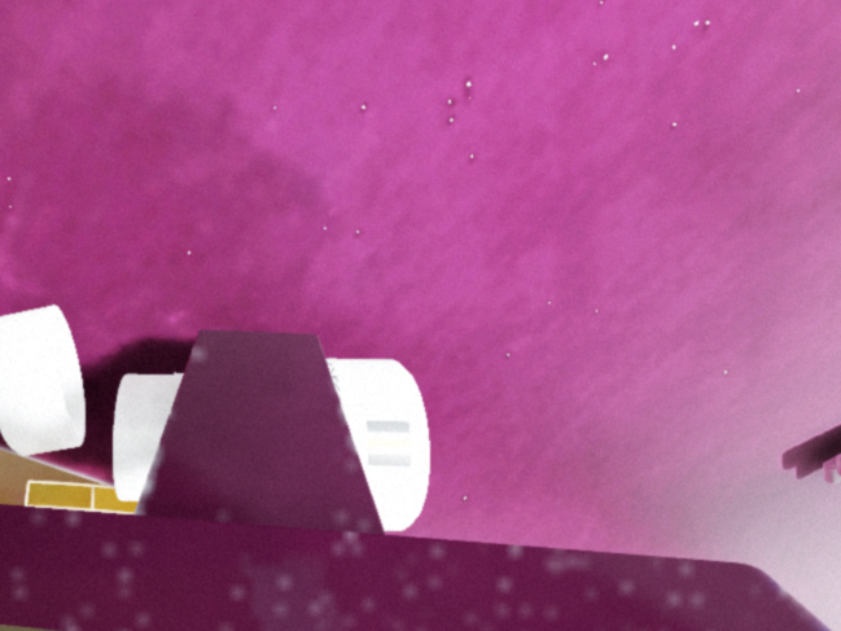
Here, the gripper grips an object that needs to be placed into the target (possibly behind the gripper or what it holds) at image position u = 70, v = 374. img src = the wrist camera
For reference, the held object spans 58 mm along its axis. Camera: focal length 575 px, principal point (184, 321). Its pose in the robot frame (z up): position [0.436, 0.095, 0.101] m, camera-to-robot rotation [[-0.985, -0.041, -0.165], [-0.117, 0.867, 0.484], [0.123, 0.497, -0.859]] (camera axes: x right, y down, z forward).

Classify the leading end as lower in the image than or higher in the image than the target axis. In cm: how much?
Lower, 1.5 cm
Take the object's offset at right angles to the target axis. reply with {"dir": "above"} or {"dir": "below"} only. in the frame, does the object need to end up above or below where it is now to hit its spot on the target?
{"dir": "above"}
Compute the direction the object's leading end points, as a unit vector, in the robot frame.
[0.98, 0.13, -0.17]
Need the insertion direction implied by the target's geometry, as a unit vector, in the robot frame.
[0.97, 0.26, 0.00]
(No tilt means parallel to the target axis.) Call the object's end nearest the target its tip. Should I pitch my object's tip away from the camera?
No.
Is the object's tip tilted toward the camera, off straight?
No.
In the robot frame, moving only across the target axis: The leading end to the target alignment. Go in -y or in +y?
-y
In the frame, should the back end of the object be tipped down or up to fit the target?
up
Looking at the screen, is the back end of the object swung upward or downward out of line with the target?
downward
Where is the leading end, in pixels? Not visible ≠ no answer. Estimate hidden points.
(123, 436)
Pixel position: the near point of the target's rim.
(58, 372)
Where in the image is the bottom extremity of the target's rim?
(80, 435)
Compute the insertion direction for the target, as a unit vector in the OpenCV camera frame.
[-0.98, 0.19, -0.03]
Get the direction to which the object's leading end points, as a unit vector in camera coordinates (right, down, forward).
[-1.00, -0.01, 0.05]
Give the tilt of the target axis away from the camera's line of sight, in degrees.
80°
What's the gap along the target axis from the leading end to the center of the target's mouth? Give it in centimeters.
0.9 cm
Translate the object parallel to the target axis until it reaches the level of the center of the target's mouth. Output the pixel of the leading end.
(79, 444)
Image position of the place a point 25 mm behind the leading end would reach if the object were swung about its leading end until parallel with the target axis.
(239, 413)
